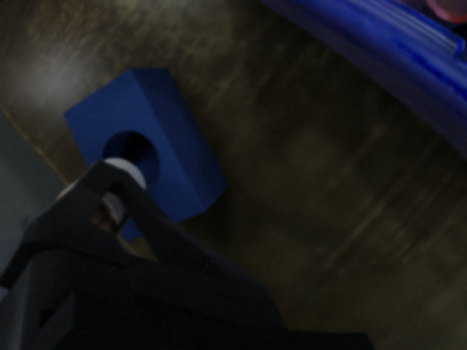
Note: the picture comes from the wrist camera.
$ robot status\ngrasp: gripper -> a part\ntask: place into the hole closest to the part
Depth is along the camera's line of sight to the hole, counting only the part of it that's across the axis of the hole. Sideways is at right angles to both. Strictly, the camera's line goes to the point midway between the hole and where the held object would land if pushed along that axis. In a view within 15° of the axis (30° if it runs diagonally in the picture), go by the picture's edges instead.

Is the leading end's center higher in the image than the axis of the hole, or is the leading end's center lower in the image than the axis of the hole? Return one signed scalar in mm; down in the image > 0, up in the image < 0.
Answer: 6.9

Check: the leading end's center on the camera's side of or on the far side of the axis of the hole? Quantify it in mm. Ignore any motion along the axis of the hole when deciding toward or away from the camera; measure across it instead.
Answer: Far side, 4.6 mm

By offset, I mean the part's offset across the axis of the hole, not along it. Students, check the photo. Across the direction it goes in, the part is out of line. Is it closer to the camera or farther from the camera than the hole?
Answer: Farther

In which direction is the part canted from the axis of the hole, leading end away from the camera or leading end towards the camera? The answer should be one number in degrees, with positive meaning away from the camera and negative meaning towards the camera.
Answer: 5

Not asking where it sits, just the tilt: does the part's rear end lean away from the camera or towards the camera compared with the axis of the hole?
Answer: Towards

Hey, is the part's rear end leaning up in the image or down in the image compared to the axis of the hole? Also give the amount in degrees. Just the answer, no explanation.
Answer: Down, 10°

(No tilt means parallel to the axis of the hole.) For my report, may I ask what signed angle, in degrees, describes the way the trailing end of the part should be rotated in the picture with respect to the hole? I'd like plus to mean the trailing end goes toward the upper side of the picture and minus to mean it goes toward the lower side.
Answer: +10°
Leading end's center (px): (118, 185)
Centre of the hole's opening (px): (129, 162)
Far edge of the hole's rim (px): (105, 174)
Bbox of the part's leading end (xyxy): [91, 157, 146, 211]
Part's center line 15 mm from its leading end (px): (105, 198)
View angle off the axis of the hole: 31°
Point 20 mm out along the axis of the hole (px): (107, 172)
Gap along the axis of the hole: 9.7 mm
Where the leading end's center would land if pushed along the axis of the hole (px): (128, 179)
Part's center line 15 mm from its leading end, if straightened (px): (99, 194)
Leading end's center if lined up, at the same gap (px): (119, 167)
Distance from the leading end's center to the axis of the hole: 8.3 mm
